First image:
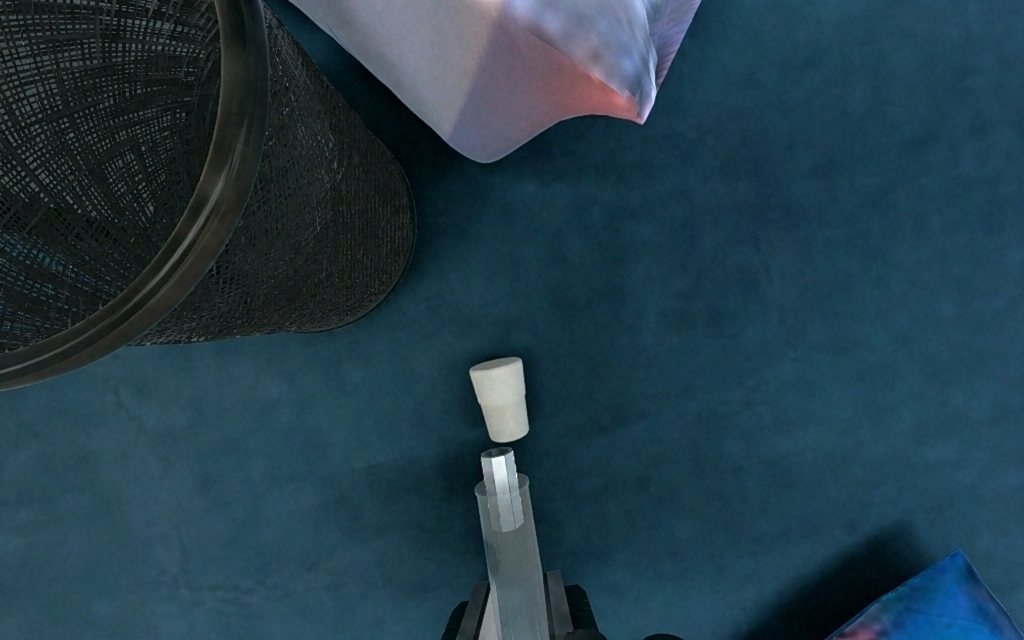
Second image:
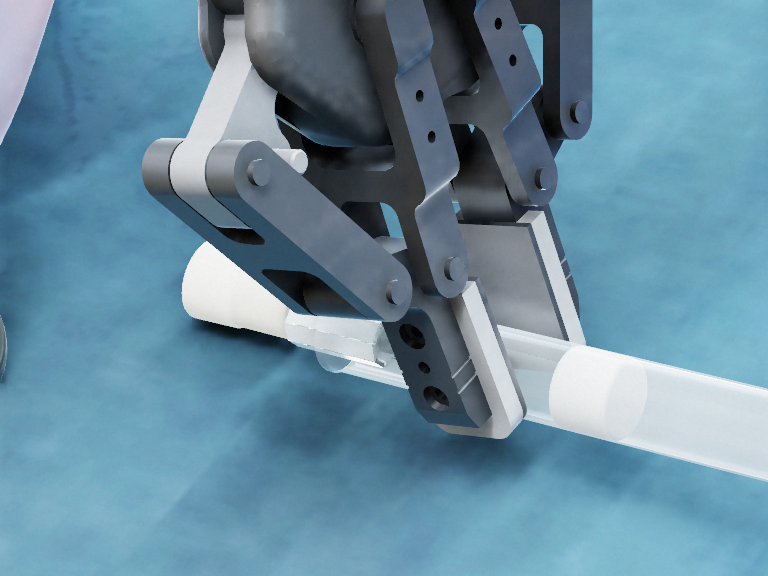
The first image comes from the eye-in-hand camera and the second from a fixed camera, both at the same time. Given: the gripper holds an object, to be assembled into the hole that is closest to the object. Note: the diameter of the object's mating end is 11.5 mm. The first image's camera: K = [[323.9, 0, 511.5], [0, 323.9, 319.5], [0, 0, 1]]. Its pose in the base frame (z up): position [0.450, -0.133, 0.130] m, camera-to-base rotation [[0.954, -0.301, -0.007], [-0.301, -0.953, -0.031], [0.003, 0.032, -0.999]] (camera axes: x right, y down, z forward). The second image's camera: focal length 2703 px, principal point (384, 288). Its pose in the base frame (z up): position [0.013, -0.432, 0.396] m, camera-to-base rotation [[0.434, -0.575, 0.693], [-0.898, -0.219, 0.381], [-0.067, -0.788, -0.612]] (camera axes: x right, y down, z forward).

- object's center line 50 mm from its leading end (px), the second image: (483, 365)
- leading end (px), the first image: (496, 452)
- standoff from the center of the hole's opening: 4.6 mm
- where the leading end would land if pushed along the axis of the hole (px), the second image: (284, 314)
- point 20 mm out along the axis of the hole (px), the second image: (372, 334)

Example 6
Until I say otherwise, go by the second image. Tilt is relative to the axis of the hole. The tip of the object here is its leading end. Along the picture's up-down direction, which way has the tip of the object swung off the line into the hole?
Downward
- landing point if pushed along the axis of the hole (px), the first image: (494, 440)
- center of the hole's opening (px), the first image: (509, 434)
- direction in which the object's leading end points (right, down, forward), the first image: [-0.16, -0.98, 0.10]
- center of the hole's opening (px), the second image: (299, 309)
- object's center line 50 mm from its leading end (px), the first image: (519, 599)

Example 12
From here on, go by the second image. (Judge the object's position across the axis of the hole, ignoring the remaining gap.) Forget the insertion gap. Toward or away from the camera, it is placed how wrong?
Too much toward the camera

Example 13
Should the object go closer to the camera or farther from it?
Farther
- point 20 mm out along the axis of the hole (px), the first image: (520, 485)
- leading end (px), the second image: (301, 320)

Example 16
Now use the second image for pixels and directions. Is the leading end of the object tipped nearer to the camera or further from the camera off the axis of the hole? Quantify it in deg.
further, 7°
